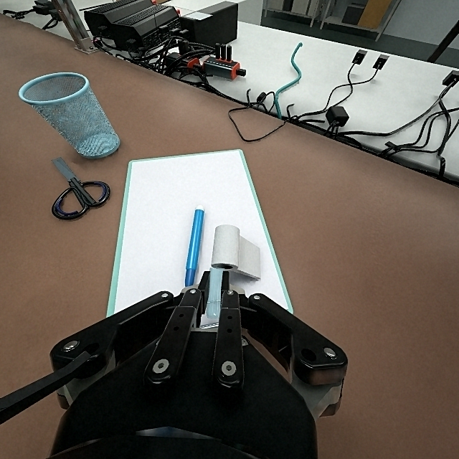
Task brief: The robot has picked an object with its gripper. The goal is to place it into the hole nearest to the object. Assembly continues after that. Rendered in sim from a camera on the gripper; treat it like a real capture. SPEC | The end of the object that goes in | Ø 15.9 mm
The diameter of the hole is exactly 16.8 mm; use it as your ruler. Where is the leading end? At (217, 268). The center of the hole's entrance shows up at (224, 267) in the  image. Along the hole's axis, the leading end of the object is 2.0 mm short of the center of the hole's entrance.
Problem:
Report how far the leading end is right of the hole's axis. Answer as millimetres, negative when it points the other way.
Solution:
-7
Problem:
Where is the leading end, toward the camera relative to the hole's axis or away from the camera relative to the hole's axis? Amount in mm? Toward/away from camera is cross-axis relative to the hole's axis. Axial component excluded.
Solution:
Can't tell exactly from this view: probably between 8 mm toward and 10 mm away. I'd look again from closer, or from another side.
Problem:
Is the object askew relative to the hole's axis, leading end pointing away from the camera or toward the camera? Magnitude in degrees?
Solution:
Toward, 8 deg
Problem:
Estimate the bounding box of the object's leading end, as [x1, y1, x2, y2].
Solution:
[209, 267, 225, 269]
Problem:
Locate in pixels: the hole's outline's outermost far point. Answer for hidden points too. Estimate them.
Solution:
(224, 268)
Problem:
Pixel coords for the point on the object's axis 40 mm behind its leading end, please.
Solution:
(214, 311)
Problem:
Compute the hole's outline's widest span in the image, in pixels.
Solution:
16 px
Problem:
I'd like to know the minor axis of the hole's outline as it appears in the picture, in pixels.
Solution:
4 px
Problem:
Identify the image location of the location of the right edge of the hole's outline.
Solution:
(232, 267)
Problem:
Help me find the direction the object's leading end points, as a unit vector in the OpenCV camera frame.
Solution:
[0.05, -0.95, 0.32]
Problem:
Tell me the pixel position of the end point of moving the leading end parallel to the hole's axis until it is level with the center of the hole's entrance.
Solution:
(217, 266)
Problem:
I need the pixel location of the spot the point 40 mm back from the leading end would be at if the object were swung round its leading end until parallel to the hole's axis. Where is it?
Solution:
(213, 312)
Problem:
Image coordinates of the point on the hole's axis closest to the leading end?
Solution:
(224, 269)
